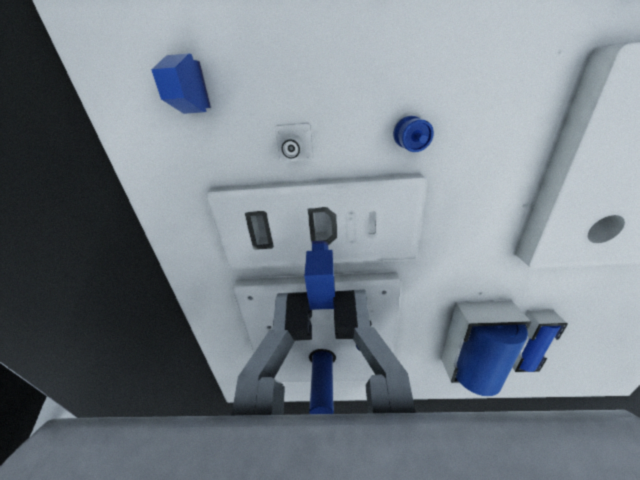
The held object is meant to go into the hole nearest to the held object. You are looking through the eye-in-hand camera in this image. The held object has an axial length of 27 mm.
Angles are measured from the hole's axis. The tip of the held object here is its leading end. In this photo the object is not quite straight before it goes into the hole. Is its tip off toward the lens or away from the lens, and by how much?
Toward the lens, 6°

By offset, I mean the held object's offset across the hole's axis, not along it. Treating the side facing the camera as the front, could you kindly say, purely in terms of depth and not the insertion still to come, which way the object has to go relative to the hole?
Toward the front
